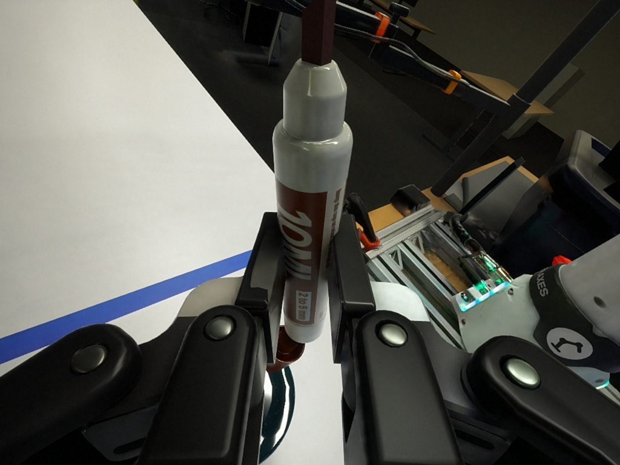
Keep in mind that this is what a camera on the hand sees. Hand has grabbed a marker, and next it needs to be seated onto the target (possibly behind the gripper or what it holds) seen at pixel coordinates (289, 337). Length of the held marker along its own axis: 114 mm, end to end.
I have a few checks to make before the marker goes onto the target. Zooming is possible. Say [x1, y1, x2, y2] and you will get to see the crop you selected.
[250, 270, 350, 370]
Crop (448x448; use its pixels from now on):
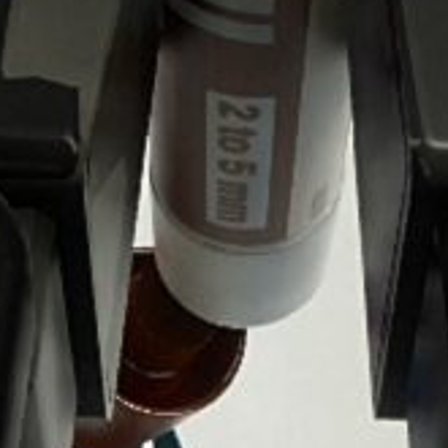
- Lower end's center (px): (243, 240)
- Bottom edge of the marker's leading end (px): (242, 329)
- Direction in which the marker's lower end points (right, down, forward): [-0.04, 0.68, 0.73]
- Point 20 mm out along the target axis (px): (248, 218)
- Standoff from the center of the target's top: 5.1 mm
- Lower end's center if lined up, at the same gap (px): (194, 282)
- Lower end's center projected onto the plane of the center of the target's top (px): (226, 260)
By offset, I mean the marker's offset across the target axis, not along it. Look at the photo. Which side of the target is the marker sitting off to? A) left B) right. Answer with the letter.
B
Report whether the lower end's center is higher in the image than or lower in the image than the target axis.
Higher
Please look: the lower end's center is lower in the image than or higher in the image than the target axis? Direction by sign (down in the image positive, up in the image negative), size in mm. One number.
-5.0
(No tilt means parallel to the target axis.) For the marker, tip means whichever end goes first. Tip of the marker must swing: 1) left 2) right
1
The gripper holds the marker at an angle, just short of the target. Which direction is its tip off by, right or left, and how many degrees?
Right, 19 degrees
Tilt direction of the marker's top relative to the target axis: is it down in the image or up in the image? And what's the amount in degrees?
Up, 1°
